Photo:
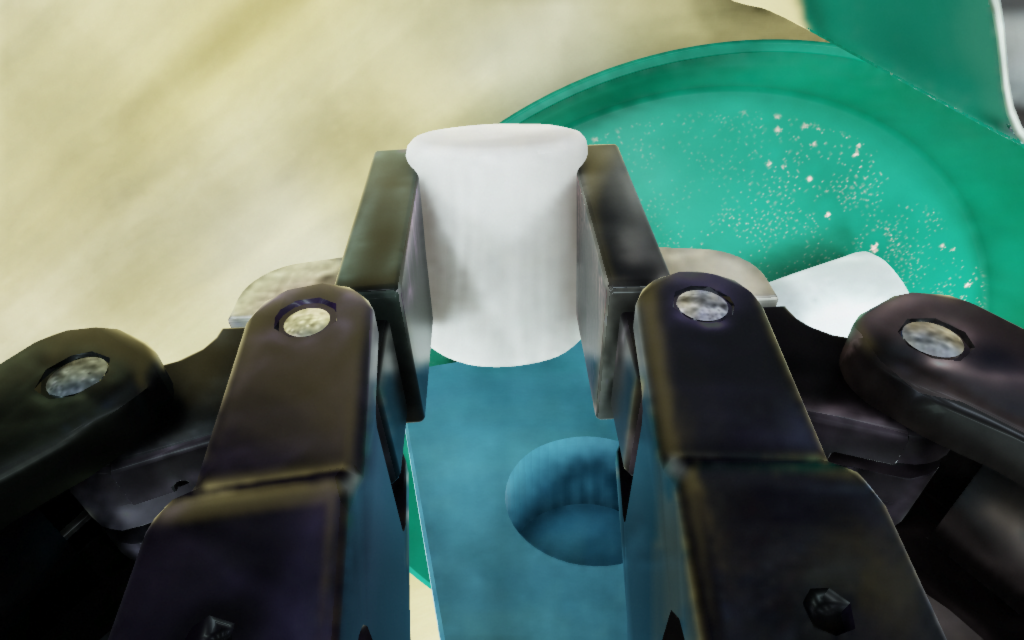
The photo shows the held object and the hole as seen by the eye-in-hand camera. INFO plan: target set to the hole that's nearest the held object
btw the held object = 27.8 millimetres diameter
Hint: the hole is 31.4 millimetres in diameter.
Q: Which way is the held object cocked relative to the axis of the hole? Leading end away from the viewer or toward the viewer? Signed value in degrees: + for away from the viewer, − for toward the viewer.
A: -5
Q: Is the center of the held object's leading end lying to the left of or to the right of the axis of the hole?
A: left
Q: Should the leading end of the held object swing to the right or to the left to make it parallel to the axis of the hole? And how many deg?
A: 0°
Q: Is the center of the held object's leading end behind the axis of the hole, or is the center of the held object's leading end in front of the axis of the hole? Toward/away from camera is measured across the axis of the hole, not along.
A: behind
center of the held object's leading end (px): (505, 332)
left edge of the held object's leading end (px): (424, 332)
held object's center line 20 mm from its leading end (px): (499, 216)
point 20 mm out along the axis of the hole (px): (593, 407)
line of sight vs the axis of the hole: 44°
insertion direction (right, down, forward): [0.04, 0.86, 0.50]
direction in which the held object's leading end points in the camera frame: [0.04, 0.91, 0.42]
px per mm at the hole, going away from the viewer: 4.1
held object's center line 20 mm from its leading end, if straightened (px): (499, 220)
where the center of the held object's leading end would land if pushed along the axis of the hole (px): (511, 468)
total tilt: 5°
